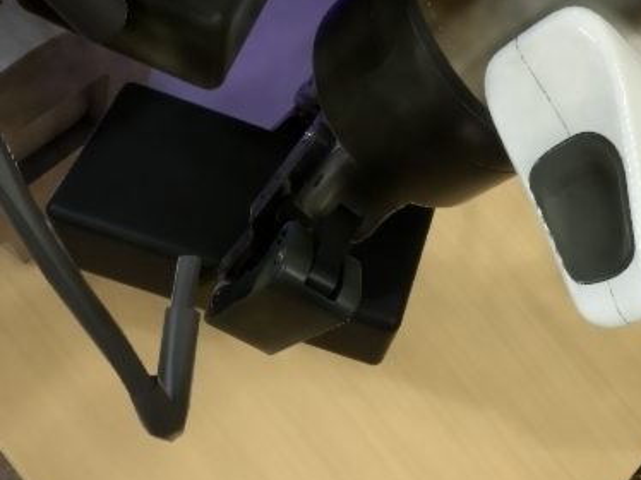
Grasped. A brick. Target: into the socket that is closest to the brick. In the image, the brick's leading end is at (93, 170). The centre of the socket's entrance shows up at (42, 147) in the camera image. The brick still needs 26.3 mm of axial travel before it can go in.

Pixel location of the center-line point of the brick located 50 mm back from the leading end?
(206, 209)
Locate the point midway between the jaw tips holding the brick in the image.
(235, 232)
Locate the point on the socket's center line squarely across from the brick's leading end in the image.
(90, 186)
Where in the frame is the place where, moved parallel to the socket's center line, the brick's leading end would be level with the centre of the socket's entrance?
(43, 130)
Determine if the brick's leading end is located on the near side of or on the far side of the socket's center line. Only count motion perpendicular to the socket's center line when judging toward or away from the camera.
Near side
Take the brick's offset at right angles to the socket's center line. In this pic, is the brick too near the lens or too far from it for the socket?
Too near
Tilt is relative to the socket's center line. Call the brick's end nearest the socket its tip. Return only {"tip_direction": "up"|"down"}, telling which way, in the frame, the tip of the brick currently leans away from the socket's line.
{"tip_direction": "down"}
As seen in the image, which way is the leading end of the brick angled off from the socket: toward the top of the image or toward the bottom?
bottom
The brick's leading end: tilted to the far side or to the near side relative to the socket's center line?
Far side
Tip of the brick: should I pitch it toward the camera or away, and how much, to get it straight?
Toward, 4°
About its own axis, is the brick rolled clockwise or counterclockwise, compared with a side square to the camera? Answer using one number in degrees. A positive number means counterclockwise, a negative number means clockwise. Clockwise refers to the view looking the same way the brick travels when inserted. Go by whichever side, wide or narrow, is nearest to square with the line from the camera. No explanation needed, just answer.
-31
